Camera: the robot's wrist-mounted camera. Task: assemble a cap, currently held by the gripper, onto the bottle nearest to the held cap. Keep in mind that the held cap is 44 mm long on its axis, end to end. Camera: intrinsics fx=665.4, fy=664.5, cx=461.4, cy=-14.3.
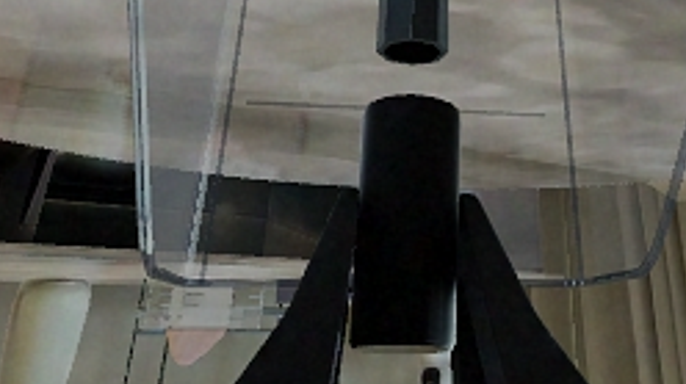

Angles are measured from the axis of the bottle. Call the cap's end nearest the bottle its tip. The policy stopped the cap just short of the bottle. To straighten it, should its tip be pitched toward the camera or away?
Its tip should be pitched toward the camera.

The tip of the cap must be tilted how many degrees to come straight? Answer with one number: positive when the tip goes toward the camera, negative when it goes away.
+6°
